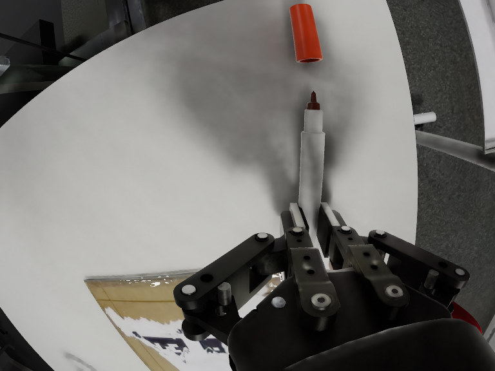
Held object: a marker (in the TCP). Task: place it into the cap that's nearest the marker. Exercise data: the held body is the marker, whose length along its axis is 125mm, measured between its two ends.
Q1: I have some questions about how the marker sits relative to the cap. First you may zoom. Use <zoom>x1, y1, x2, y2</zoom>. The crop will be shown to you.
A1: <zoom>260, 40, 360, 140</zoom>
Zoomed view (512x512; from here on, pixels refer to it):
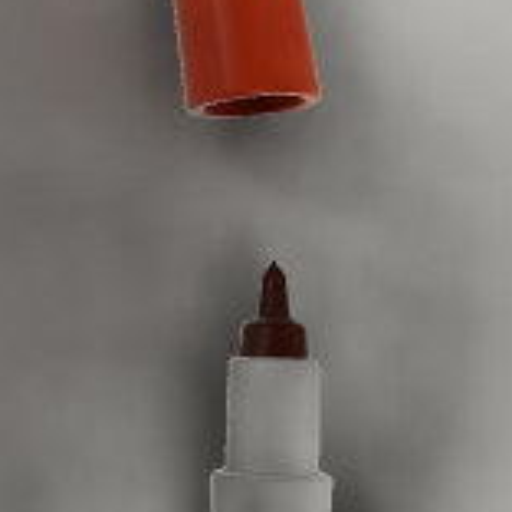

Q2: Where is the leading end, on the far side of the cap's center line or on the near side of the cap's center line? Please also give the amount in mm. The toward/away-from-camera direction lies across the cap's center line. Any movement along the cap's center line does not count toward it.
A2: Hard to tell from this view: probably between 5.0 mm to the near side and 5.0 mm to the far side. I'd look again from closer, or from another side.

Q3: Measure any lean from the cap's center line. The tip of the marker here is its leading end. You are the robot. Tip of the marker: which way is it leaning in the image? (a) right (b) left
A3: a
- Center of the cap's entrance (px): (254, 106)
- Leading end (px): (274, 260)
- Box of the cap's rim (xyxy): [205, 96, 304, 115]
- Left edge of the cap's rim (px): (205, 111)
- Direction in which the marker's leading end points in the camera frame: [-0.02, -0.95, -0.30]
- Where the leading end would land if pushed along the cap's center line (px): (253, 108)
